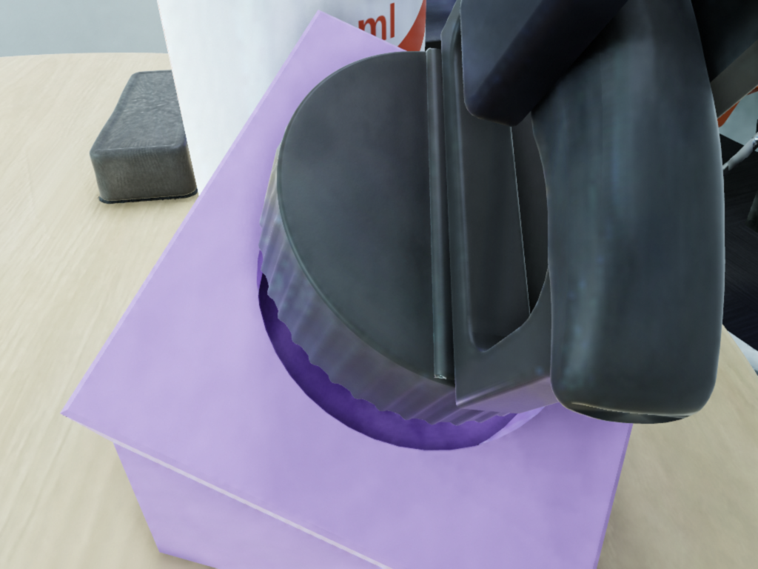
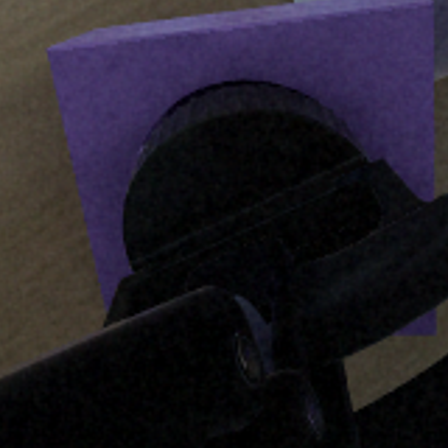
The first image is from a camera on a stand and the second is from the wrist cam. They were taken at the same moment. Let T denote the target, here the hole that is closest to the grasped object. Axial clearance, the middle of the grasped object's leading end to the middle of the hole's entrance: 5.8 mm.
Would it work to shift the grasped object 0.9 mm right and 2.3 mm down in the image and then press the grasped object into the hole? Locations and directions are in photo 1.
Not yet. Tilt the grasped object's back end 7.9° left and 5.1° down in the image, pivoting on its leading end. Then make that move, and push it straight in.
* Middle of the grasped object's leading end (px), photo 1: (429, 255)
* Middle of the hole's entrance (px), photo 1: (427, 277)
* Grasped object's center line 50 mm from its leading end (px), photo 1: (569, 82)
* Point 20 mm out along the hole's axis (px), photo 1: (454, 236)
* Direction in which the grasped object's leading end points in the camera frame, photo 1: [-0.30, 0.42, 0.86]
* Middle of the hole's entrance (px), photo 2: (247, 195)
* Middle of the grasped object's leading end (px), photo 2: (250, 197)
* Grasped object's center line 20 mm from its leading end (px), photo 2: (253, 234)
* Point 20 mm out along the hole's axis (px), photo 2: (238, 225)
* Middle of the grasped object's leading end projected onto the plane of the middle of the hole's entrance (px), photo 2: (252, 189)
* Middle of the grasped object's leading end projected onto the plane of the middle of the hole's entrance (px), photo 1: (423, 266)
